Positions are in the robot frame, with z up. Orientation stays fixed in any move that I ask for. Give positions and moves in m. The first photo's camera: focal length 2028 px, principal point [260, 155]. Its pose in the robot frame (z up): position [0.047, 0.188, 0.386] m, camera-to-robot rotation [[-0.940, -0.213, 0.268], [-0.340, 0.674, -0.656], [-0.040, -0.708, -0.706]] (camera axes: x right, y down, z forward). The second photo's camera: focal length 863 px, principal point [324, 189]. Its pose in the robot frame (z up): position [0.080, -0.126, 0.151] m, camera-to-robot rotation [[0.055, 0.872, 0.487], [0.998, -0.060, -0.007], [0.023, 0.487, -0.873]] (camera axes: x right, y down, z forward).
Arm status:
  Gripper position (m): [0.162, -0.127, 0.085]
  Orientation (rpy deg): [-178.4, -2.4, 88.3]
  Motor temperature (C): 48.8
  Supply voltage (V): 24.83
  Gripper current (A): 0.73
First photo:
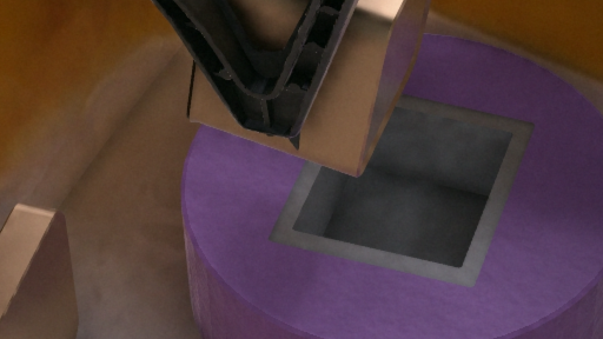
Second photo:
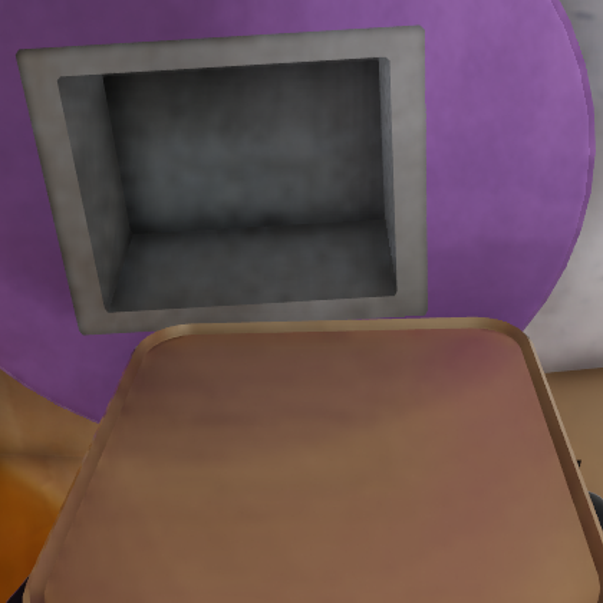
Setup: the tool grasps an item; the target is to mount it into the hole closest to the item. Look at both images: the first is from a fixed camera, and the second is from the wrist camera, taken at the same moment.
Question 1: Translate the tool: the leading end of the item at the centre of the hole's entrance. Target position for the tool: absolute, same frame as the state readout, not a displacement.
[0.142, -0.140, 0.051]
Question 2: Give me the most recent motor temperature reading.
48.8 C
